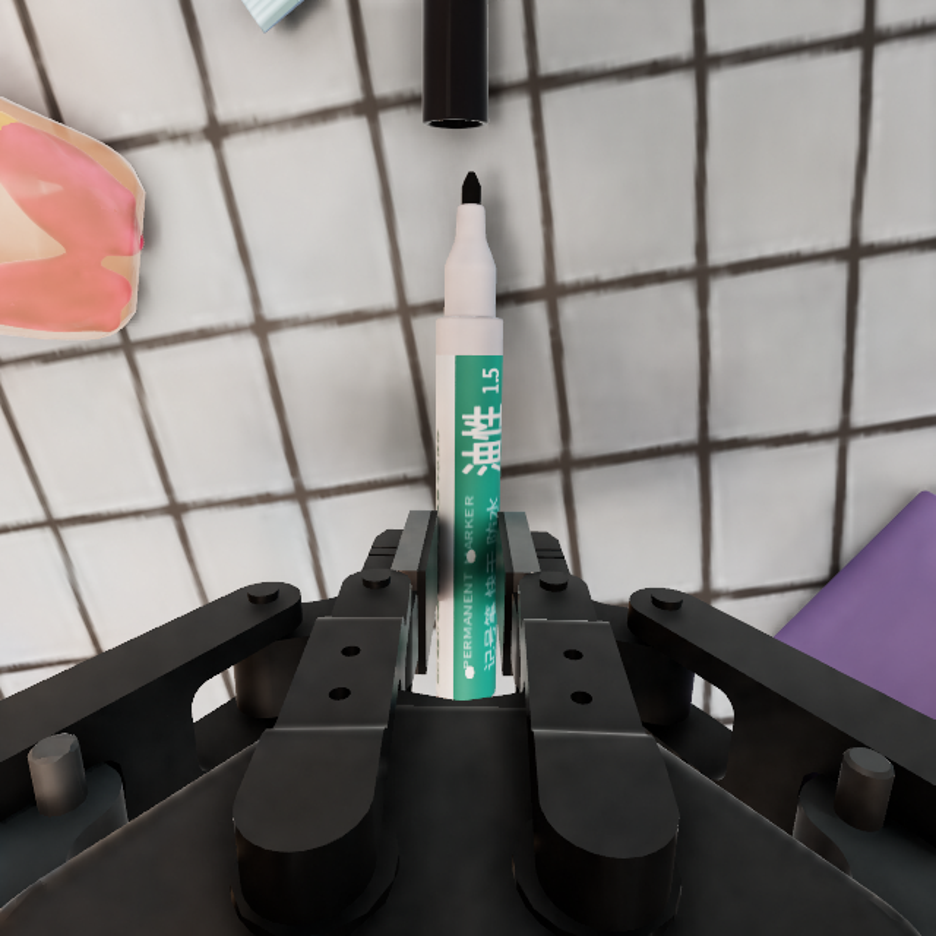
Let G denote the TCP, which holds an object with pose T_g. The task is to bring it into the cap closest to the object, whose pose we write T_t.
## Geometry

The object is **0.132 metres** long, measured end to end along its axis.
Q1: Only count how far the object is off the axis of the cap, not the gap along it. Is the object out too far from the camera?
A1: No

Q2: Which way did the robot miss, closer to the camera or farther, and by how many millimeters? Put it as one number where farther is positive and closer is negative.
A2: -10 mm

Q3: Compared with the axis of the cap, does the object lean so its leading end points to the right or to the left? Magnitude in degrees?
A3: 0.5 deg right

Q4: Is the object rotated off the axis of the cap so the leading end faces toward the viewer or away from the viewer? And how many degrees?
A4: 10.0 deg away

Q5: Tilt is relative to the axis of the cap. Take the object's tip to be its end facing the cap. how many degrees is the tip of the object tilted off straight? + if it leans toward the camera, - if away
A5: -10.0°

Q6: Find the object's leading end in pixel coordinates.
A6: x=471, y=172

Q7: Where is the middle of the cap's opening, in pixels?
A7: x=455, y=124

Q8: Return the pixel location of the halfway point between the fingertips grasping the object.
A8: x=466, y=560

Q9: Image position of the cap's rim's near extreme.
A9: x=455, y=120

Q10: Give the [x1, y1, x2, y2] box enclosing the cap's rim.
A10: [429, 120, 481, 128]

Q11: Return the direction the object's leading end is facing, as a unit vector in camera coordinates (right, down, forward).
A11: [0.01, -0.99, -0.17]

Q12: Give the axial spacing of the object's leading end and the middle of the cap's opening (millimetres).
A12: 11

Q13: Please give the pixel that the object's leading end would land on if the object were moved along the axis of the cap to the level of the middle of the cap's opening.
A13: x=471, y=117
